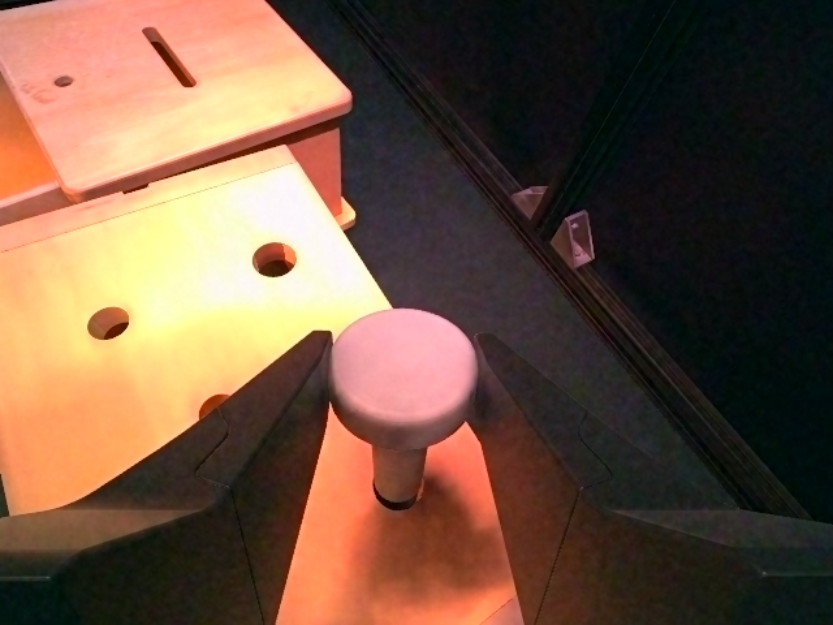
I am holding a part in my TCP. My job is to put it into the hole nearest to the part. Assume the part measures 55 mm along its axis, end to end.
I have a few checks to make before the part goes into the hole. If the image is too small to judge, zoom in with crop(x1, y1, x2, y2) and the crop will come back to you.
crop(290, 380, 460, 550)
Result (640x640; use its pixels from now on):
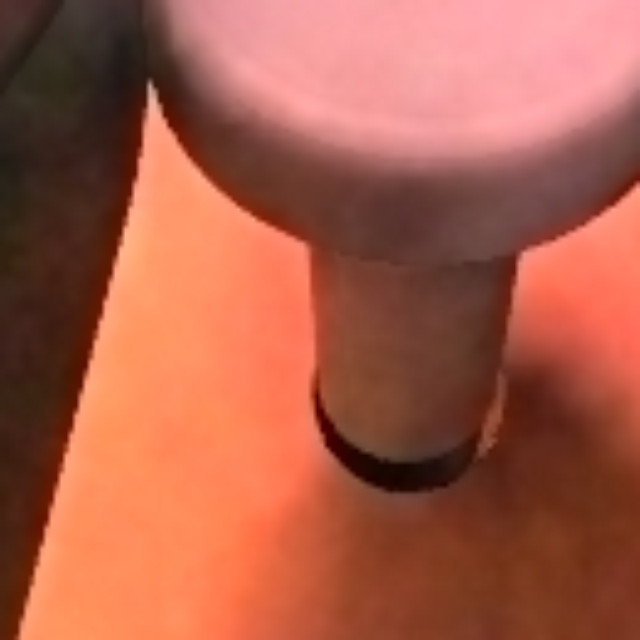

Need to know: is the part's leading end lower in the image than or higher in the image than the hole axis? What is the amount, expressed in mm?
0 mm

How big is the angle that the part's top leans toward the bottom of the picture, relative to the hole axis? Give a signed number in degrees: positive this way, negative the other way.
-17
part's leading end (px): [407, 375]
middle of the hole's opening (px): [409, 388]
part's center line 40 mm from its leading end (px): [422, 70]
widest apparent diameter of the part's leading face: 180 px
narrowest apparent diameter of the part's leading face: 171 px
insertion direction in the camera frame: [-0.13, 0.49, 0.86]
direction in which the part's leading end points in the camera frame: [-0.05, 0.73, 0.69]

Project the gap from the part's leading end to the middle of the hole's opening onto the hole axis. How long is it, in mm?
Can't tell exactly when looking along the axis: roughly 0 to 16 mm. A side view would settle it.
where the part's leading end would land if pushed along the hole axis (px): [399, 390]
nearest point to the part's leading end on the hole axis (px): [418, 373]
